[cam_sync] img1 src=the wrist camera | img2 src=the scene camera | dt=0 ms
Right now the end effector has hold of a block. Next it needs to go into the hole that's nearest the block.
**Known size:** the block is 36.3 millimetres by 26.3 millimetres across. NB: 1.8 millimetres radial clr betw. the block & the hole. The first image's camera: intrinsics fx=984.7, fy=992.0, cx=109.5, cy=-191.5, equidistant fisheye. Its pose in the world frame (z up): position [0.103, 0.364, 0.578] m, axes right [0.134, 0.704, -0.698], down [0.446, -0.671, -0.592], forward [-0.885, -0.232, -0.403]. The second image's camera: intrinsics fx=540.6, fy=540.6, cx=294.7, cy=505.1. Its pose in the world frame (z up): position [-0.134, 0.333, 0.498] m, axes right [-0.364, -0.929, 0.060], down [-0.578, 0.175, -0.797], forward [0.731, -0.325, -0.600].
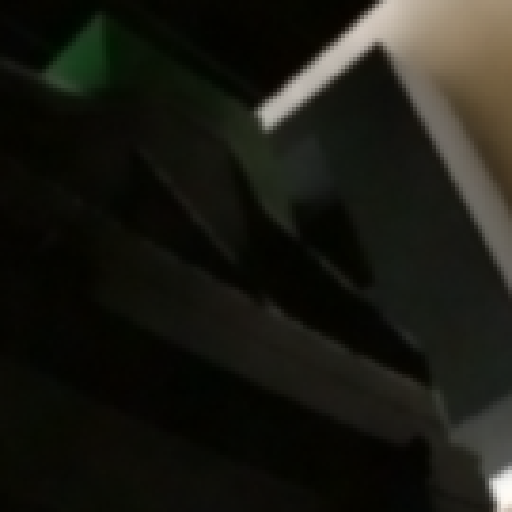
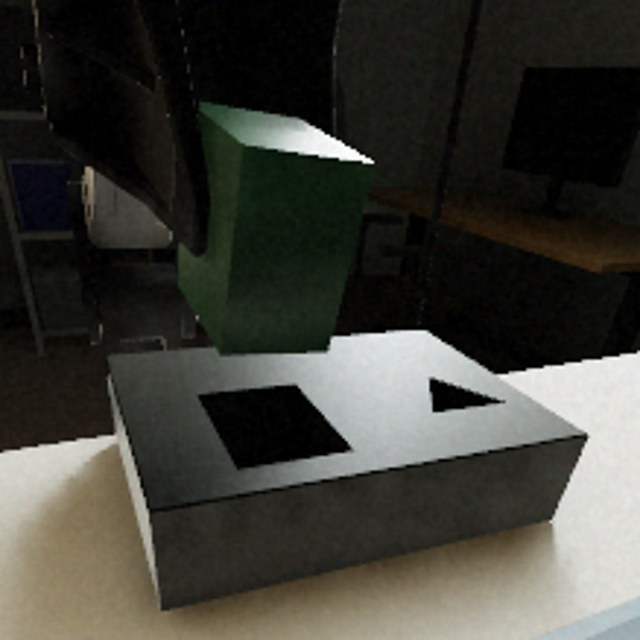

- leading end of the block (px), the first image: [229, 225]
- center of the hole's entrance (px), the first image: [284, 244]
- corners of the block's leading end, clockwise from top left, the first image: [168, 203], [261, 117], [303, 251], [192, 342]
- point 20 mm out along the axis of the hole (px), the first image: [221, 209]
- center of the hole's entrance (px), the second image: [270, 420]
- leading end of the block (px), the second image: [249, 317]
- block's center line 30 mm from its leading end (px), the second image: [268, 179]
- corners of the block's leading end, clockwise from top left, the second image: [177, 284], [271, 286], [328, 352], [220, 355]
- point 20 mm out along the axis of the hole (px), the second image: [273, 346]
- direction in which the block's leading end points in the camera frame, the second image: [-0.19, 0.72, 0.67]
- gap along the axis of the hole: 24.6 mm
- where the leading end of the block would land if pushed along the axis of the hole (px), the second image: [248, 407]
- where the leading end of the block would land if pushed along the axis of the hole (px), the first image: [309, 268]

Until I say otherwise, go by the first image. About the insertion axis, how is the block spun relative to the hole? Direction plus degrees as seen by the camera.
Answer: CCW 3°

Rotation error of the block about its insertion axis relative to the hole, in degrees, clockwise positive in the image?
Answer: -3

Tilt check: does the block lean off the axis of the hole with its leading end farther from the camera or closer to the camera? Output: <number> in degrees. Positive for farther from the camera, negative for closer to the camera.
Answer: -9

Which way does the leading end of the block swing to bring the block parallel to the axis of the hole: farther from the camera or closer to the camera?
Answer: farther

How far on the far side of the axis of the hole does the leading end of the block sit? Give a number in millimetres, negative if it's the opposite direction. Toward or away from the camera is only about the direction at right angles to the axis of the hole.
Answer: -9.0

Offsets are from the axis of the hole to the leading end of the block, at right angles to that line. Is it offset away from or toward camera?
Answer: Toward

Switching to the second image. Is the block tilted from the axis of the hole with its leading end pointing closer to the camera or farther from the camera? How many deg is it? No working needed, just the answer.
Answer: farther, 6°
